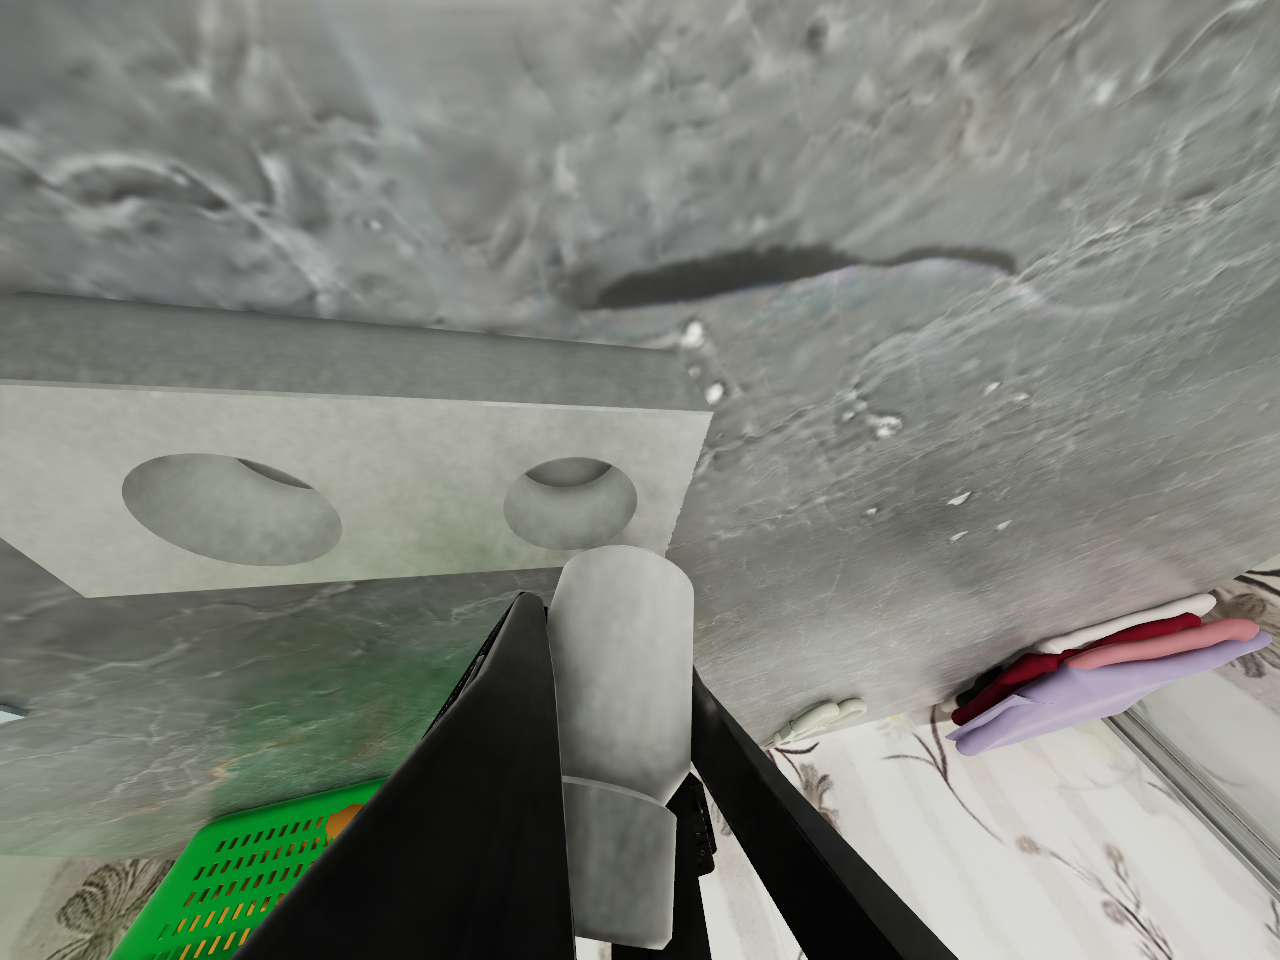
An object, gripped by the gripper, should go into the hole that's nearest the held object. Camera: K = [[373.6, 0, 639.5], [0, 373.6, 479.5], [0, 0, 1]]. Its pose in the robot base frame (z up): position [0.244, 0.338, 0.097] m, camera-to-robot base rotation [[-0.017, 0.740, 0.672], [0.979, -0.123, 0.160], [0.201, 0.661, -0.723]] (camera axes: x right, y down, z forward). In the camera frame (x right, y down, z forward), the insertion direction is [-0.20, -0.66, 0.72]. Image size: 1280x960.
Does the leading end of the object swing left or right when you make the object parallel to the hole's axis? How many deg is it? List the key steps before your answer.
Leading end at (627, 582)
30 mm back along its center line: (601, 734)
If it were straight, that would be at (659, 733)
The difference has a component of 58.0 px left
At about 6.01 px/mm, that's 58.0 / 6.01 = 9.7 mm
Its tail end leans asin(9.7 / 30) = 19° that way, so its leading end points right
=> left, 19°
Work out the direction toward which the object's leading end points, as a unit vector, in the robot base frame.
[0.03, 0.32, -0.95]
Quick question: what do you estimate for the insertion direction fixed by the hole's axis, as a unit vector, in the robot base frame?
[0.00, 0.00, -1.00]
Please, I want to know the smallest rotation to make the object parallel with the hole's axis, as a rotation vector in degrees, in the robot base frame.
[-19, 2, 0]
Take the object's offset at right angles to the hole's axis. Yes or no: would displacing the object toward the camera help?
Yes
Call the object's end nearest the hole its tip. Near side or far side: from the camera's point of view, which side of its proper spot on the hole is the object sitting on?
Far side
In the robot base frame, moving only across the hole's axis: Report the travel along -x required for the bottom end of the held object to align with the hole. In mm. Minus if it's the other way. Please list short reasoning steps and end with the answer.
Move right ≈ -10.1 mm, along [-0.04, 1.00, 0.00]
Move farther from the camera ≈ -7.8 mm, along [1.00, 0.04, 0.00]
x: -10.1 × -0.04 + -7.8 × 1.0 = -7.4 mm
=> 7.4
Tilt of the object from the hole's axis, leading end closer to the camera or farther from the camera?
farther
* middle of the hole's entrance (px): (572, 508)
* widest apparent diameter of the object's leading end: 127 px
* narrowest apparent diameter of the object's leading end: 73 px
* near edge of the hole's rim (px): (562, 458)
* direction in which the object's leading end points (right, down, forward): [0.13, -0.64, 0.75]
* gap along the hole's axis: 18.2 mm
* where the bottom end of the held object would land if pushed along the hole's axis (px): (615, 522)
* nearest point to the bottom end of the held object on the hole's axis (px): (579, 570)
